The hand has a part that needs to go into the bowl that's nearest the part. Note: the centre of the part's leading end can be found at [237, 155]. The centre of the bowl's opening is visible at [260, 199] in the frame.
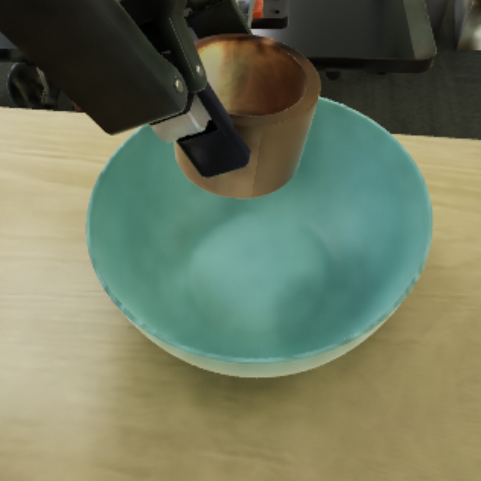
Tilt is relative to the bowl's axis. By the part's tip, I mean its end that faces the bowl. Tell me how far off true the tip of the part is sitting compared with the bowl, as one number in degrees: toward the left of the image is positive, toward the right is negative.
5.8°
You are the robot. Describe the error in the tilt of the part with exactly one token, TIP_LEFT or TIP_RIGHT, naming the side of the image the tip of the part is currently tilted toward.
TIP_LEFT
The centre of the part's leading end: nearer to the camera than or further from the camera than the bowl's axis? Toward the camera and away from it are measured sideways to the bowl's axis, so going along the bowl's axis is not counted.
further
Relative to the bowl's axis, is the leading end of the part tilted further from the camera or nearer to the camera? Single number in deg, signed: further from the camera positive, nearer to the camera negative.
-2.0
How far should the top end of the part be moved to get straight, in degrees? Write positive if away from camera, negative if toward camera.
-2.0°
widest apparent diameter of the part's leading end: 123 px
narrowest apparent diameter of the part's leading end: 85 px
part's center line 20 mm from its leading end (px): [240, 122]
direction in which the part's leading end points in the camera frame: [-0.10, 0.62, 0.78]
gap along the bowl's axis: 22.1 mm
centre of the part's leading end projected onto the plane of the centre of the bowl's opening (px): [239, 185]
